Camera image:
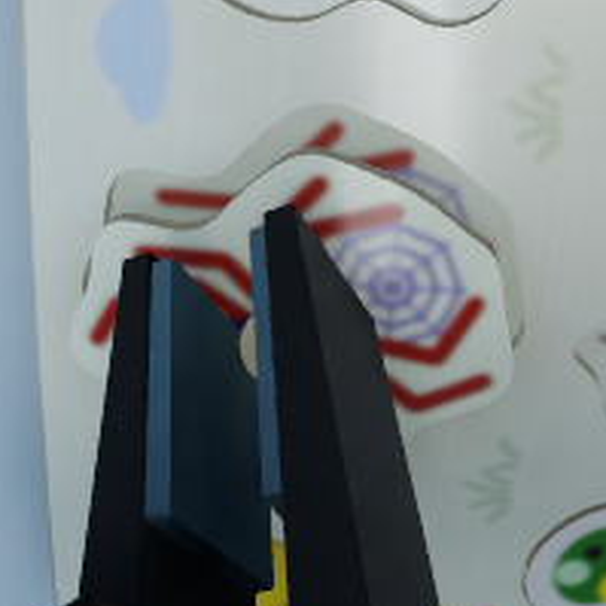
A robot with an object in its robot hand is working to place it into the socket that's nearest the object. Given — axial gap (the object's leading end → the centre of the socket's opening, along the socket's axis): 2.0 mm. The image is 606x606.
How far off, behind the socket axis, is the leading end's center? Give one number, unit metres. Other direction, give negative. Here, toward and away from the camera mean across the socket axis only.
+0.0062
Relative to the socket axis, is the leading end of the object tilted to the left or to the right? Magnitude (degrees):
1.0 degrees left
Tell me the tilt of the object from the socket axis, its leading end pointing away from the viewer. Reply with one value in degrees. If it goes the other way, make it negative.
+1.1
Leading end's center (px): [289, 340]
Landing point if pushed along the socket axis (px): [291, 334]
